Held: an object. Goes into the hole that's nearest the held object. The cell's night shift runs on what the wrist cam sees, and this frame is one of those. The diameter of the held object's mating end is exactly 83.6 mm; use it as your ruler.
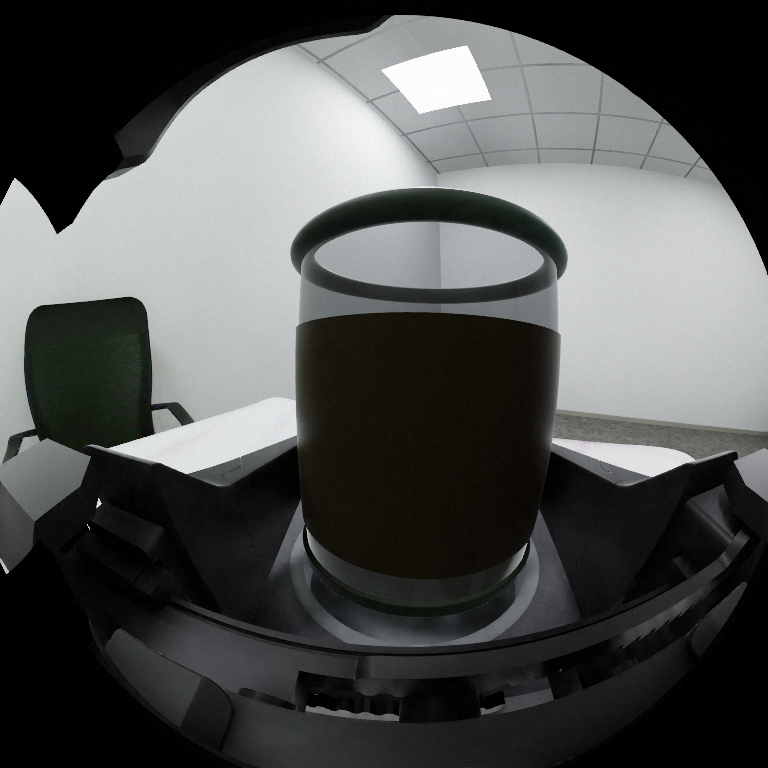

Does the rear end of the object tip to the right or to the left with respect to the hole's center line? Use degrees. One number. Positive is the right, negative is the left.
1

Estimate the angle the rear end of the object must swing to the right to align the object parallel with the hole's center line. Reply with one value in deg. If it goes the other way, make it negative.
-1

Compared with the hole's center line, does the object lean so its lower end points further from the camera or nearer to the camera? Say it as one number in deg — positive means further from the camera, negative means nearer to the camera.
-8

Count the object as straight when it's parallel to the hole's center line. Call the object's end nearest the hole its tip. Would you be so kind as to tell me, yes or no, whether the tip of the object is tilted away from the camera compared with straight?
No

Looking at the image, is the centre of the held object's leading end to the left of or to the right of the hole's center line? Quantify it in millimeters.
left, 0.1 mm

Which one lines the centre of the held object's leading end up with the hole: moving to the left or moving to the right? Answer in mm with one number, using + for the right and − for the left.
0.1

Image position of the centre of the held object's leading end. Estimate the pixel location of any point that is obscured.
(416, 536)

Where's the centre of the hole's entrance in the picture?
(416, 548)

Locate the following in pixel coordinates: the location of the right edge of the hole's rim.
(523, 547)

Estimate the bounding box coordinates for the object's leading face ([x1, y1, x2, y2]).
[304, 491, 526, 618]

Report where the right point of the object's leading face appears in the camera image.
(522, 536)

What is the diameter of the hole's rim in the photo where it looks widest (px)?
223 px

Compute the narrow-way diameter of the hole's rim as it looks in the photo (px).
153 px

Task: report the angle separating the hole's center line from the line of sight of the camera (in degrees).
46°

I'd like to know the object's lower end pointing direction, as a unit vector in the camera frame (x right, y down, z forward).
[-0.03, 1.00, 0.07]

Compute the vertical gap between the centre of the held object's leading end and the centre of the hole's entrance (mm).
6.3 mm

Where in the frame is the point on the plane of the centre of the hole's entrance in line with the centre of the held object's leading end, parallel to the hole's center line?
(416, 548)

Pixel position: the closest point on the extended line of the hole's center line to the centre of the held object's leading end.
(417, 537)
